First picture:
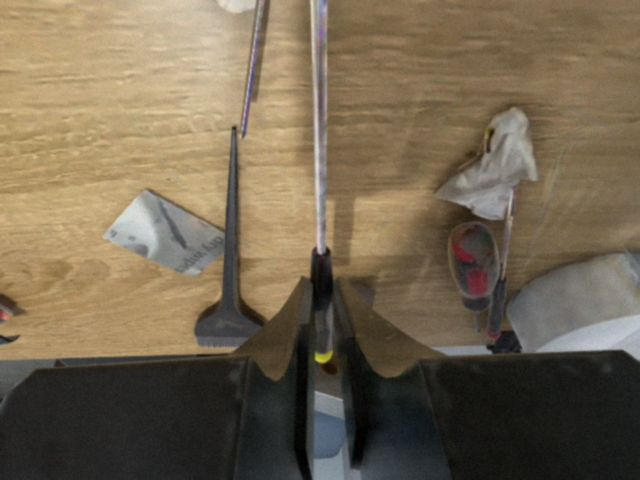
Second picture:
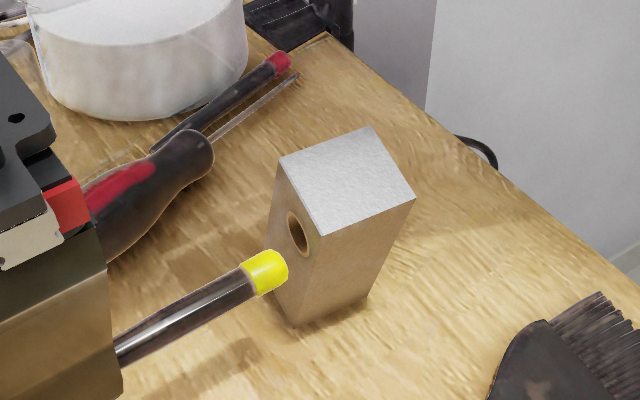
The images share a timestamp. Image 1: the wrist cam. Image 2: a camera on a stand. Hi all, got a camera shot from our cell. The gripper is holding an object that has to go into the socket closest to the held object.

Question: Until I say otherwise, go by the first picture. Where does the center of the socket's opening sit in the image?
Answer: (331, 363)
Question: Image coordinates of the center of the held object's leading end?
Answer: (322, 354)
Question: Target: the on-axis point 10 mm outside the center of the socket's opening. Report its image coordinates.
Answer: (334, 356)
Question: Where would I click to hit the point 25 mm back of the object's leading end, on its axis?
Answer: (322, 332)
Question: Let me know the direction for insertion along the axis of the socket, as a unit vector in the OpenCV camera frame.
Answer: [-0.12, 0.63, 0.76]
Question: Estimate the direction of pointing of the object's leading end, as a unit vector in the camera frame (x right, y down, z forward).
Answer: [0.01, 0.64, 0.77]
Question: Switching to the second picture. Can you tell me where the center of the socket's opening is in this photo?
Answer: (297, 234)
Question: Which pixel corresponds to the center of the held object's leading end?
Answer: (280, 263)
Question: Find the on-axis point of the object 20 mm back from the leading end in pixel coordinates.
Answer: (218, 297)
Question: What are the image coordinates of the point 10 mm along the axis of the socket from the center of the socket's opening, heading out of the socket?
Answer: (265, 247)
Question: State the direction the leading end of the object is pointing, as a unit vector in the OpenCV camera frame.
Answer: [0.81, -0.42, 0.41]
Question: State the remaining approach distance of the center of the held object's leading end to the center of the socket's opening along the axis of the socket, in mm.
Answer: 8.3 mm
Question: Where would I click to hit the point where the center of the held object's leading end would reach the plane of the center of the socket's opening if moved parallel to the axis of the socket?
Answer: (307, 252)
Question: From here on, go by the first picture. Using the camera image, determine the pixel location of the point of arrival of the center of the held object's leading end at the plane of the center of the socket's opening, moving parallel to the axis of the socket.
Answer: (320, 360)
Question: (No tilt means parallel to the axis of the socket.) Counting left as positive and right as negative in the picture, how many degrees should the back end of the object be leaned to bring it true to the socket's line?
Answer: -7°
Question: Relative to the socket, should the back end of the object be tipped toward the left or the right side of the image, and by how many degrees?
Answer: Toward the right side, 7 degrees
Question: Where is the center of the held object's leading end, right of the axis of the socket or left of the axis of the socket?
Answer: Left
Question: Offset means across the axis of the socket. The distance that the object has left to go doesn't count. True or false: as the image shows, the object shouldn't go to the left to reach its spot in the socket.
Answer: True
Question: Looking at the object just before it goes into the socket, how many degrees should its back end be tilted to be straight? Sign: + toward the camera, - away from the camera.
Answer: -3°
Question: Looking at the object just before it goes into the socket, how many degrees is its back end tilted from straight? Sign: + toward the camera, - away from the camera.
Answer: +3°
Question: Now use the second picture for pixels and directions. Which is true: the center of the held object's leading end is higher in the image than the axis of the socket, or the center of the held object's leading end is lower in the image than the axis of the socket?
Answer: Lower
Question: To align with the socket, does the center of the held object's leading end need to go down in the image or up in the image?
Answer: Up
